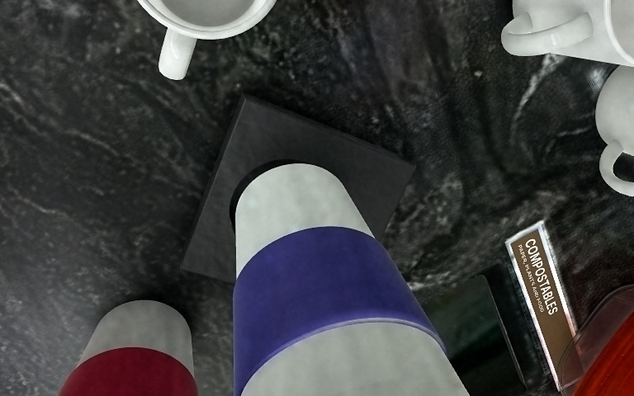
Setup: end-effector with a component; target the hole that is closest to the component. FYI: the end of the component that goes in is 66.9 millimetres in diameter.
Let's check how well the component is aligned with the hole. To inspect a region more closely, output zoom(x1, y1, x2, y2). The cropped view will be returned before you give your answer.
zoom(70, 26, 440, 396)
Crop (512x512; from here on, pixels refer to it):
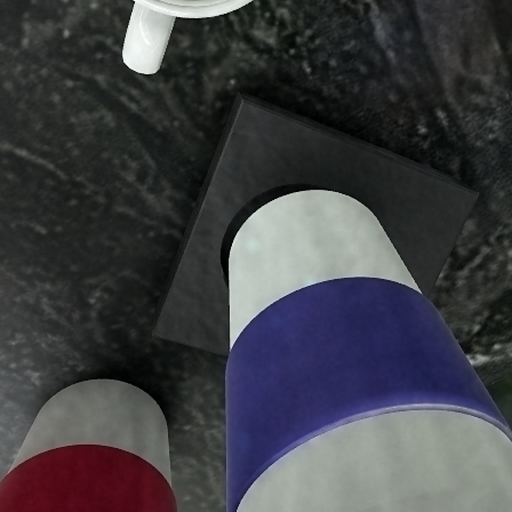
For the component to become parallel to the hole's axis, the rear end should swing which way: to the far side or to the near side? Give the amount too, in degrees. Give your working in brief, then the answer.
Leading end at [307, 252]
50 mm back along its center line: [331, 335]
If it were straight, that would be at [329, 303]
The difference has a component of 33.9 px to the far side
At about 2.46 px/mm, that's 33.9 / 2.46 = 13.8 mm
Its rear end leans asin(13.8 / 50) = 16° that way, so its leading end points to the near side
So: 16 deg to the near side
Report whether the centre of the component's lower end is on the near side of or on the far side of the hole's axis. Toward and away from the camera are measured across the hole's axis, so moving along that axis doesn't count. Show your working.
Leading end at [307, 252], hole at [296, 256]
Gap along the axis ≈ 23.6 mm
Pushed straight in, it lands at [298, 233]
Its miss has a component of 20.4 px to the near side
Scale that way ≈ 2.03 px/mm
Offset = 20.4 / 2.03 = 10.0 mm
So: Near side
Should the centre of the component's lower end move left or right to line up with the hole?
Left
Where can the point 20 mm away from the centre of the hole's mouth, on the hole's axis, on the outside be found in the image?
[303, 273]
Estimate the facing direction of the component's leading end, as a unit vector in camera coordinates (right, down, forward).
[-0.21, -0.59, 0.78]
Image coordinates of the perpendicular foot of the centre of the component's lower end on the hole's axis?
[304, 276]
